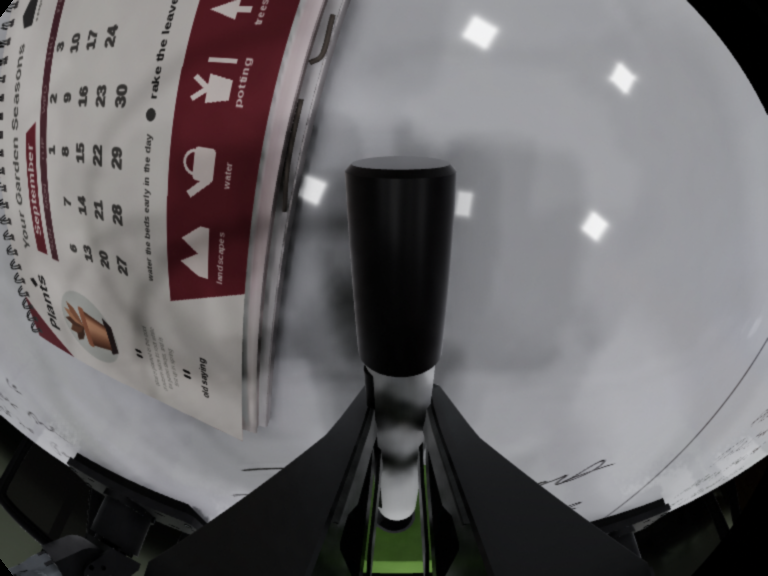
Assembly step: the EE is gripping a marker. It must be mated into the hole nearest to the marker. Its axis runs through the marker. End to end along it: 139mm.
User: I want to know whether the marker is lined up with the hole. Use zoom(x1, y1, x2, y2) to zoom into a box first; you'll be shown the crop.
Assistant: zoom(350, 400, 480, 530)
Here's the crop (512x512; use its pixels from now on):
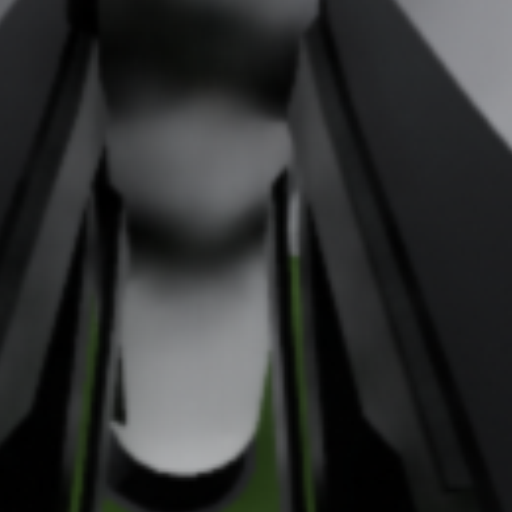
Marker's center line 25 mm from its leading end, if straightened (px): (186, 326)
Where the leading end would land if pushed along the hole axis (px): (184, 452)
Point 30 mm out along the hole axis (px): (171, 362)
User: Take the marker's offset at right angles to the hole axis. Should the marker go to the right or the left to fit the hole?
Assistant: It should go to the left.
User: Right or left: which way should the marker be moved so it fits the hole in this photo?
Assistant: left
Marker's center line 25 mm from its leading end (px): (187, 327)
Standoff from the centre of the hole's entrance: 14.0 mm
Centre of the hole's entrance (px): (171, 453)
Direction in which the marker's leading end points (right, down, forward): [0.02, 0.86, 0.50]
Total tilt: 0°
